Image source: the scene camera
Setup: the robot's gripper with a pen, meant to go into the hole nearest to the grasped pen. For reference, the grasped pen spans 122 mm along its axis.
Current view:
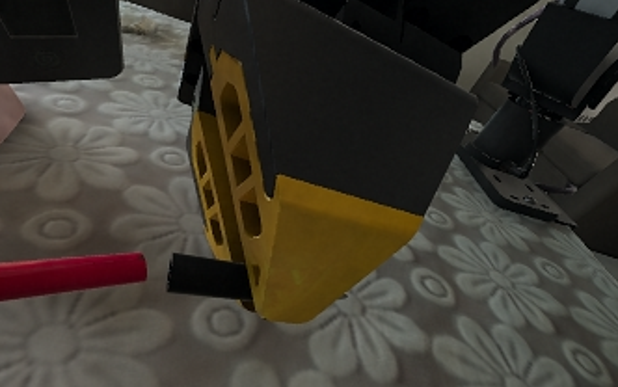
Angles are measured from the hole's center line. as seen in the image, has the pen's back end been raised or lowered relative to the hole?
it's been lowered.

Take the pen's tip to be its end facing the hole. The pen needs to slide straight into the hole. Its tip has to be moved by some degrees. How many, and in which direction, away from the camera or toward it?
17 degrees, toward the camera.
